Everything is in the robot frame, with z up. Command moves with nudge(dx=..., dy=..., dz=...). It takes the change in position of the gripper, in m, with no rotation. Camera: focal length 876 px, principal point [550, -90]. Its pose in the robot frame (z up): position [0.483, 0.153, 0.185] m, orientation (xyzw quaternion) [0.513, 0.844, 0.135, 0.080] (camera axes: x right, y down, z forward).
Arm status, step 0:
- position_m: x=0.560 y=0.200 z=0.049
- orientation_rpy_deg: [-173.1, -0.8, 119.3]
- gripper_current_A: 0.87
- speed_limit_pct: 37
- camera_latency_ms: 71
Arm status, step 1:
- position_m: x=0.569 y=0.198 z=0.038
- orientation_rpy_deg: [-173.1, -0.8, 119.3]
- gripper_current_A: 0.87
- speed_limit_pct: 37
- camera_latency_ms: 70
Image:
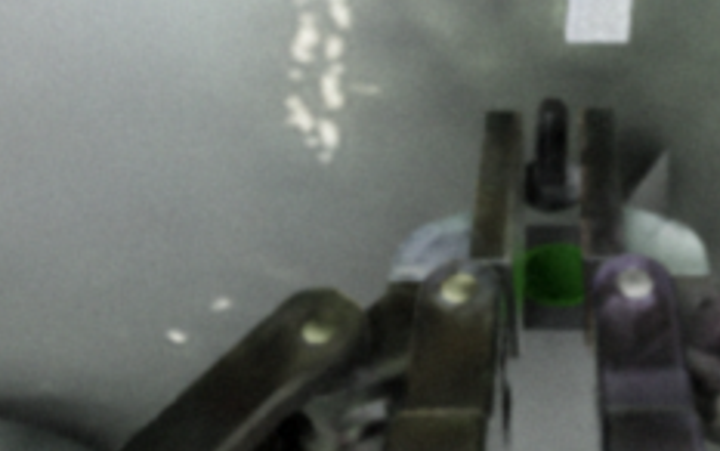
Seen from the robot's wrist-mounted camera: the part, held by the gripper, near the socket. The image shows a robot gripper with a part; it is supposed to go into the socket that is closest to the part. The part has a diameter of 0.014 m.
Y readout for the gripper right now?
0.198
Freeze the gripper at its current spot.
nudge(dx=0.000, dy=0.000, dz=0.000)
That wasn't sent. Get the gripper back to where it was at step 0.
nudge(dx=-0.009, dy=0.002, dz=0.011)
